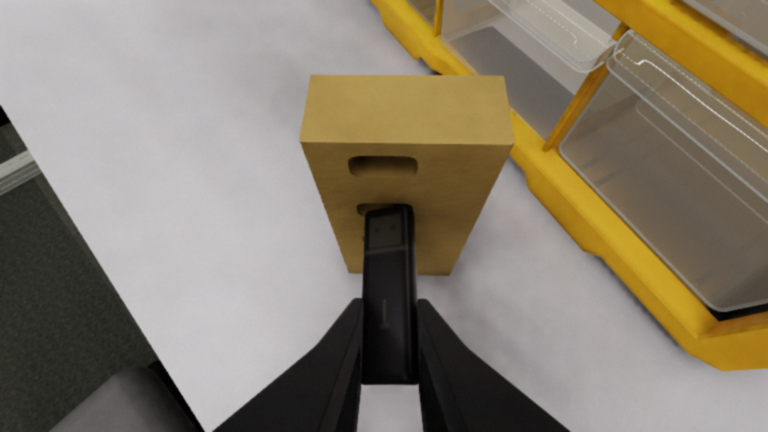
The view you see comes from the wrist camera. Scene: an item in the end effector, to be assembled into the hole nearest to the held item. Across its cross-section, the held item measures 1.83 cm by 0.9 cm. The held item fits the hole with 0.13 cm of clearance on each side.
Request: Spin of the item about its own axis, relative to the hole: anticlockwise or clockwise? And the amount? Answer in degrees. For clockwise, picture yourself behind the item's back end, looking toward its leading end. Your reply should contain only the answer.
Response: Anticlockwise, 20°

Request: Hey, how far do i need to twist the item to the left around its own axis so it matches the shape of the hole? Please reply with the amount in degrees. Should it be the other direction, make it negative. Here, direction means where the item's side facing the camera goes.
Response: -20

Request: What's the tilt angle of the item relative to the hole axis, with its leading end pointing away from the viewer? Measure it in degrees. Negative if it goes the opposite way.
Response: 1
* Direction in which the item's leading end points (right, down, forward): [0.01, -0.89, 0.46]

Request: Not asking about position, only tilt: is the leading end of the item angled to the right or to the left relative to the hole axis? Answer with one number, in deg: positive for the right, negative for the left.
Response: -2

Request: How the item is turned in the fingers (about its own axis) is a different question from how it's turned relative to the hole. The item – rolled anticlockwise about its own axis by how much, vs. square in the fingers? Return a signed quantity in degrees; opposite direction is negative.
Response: 21
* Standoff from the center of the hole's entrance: 0 mm

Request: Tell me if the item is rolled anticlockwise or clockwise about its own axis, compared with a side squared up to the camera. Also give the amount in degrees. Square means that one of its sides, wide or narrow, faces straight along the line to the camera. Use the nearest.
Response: Anticlockwise, 21°
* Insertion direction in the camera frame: [0.03, -0.89, 0.44]
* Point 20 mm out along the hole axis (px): (383, 261)
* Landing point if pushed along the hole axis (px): (389, 210)
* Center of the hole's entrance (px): (384, 210)
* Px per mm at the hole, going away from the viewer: 1.2

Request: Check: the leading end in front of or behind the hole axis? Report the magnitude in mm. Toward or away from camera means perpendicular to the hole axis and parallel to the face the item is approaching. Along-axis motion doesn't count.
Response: 0 mm
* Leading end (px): (389, 211)
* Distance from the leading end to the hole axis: 2 mm
